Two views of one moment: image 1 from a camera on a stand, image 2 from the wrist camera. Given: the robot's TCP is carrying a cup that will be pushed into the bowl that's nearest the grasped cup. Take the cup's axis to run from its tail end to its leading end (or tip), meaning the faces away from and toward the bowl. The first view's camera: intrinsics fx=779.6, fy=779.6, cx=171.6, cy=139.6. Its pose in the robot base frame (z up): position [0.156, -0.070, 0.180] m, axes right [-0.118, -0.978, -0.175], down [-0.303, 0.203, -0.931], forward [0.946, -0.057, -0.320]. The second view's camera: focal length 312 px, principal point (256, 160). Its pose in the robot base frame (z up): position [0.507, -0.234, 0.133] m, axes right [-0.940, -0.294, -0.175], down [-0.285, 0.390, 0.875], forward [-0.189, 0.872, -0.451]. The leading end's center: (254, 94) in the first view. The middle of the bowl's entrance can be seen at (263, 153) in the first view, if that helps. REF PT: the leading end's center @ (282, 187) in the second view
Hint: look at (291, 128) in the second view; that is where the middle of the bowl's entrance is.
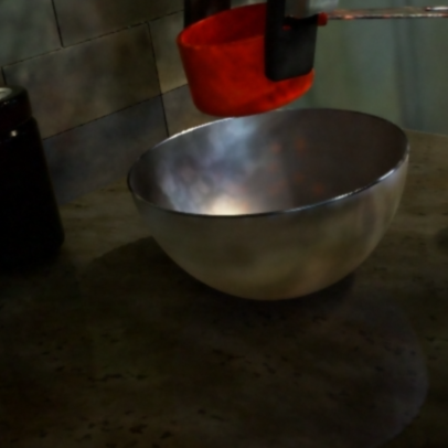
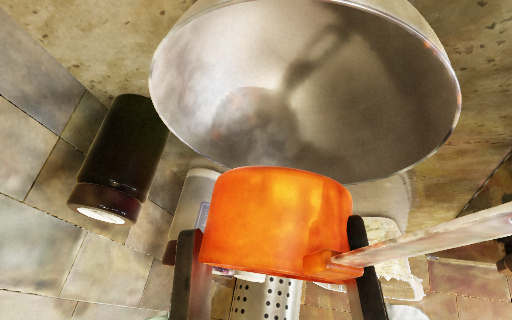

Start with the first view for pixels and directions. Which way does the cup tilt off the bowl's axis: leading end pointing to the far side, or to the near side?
Far side
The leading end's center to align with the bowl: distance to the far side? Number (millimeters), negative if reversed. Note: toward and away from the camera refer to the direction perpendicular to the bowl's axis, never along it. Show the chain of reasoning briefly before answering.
The first view: leading end at (254, 94), bowl at (263, 153)
The second view: leading end at (282, 187), bowl at (291, 128)
Let g be the gap along the axis, d the offset away from the first view's camera, and s the offset to the right in the first view
s ≈ -0.2 mm
In the first view it looks 25.6 mm out along the axis: 0.94 g + 0.35 d = 25.6
In the second view it looks 0.0 mm across the axis (right is positive): -0.88 d + 0.48 s = 0.0
Solving: g = 27.3 mm, d = -0.1 mm
Answer: 0.1
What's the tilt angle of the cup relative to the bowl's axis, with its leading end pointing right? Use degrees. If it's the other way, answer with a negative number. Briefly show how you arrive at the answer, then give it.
Leading end at (254, 94)
30 mm back along its center line: (238, 27)
If it were straight, that would be at (244, 25)
The difference has a component of 5.8 px left
At about 2.44 px/mm, that's 5.8 / 2.44 = 2.4 mm
Its tail end leans asin(2.4 / 30) = 5° that way, so its leading end points right
Answer: 5
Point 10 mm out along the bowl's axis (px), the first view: (260, 132)
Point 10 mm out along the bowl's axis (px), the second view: (288, 148)
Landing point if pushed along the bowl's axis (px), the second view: (291, 128)
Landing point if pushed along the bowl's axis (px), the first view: (263, 154)
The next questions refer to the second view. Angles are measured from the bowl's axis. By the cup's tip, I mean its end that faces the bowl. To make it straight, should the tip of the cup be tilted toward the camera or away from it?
The tip should be tilted 6° away from the camera.
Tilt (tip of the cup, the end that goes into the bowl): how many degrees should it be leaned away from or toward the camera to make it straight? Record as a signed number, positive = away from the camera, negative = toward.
6°
